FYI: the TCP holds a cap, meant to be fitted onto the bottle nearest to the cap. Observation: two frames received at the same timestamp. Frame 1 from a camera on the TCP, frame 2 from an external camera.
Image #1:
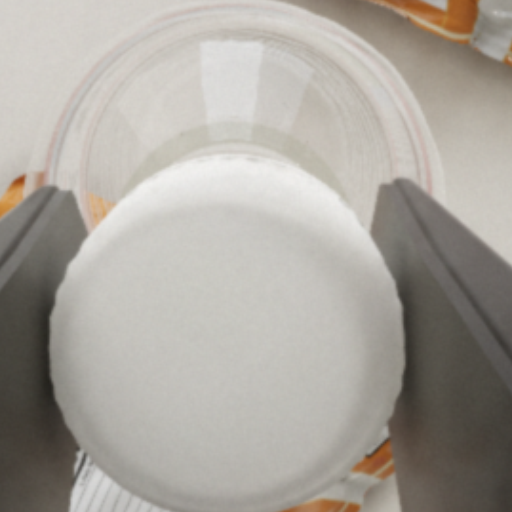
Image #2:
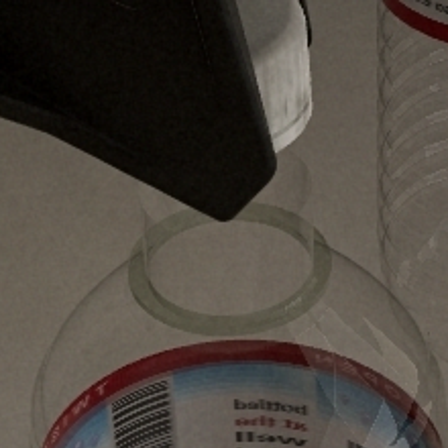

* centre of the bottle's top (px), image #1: (234, 246)
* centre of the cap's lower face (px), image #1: (232, 310)
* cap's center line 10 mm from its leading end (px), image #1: (230, 341)
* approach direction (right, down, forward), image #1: [-0.04, -0.20, 0.98]
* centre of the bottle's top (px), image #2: (229, 261)
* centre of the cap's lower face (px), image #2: (208, 109)
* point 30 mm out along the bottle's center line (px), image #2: (219, 91)
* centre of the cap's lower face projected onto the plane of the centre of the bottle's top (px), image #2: (217, 261)
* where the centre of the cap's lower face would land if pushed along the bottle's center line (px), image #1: (234, 260)

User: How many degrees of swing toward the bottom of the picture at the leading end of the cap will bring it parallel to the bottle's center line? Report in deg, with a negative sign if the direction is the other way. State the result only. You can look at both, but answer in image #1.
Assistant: +2

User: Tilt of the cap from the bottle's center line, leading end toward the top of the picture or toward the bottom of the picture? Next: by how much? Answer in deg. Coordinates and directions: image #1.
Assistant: 2° up

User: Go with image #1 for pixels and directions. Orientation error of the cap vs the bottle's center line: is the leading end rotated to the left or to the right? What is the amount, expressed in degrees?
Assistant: 0°

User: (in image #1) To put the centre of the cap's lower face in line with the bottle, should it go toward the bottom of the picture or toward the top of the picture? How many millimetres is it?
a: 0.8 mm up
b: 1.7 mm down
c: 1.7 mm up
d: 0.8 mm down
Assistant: c

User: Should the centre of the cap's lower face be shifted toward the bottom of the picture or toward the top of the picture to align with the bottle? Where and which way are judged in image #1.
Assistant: up
